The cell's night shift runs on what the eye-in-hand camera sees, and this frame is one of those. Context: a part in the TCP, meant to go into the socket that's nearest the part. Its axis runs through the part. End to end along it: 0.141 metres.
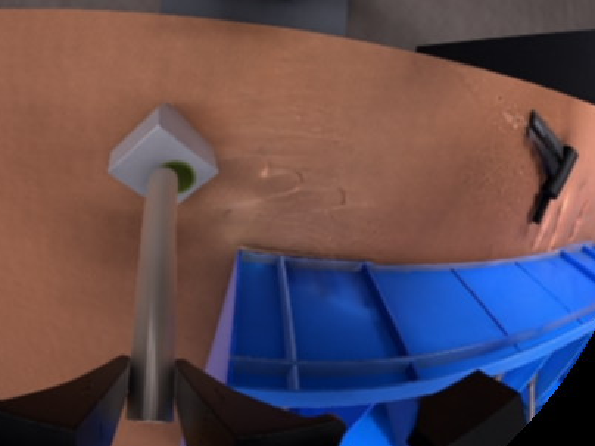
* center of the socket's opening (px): (175, 178)
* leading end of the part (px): (163, 176)
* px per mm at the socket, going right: 1.5
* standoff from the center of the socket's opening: 7.6 mm
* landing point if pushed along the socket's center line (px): (163, 168)
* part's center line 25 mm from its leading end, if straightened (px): (164, 203)
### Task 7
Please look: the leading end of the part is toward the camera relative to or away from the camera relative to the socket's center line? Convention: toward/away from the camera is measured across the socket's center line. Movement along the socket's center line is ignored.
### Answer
toward
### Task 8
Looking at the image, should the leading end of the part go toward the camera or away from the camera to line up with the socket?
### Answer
away
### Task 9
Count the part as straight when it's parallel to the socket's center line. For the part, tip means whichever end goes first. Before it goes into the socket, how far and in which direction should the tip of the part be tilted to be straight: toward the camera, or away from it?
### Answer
6° away from the camera
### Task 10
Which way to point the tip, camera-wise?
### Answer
Away from the camera.
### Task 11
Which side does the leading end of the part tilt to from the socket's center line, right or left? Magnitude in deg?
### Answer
5° right
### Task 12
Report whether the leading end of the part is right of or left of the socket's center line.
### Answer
left
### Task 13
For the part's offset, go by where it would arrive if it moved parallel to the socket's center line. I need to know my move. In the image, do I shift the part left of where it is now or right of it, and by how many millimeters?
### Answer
Right of it, 7.5 mm
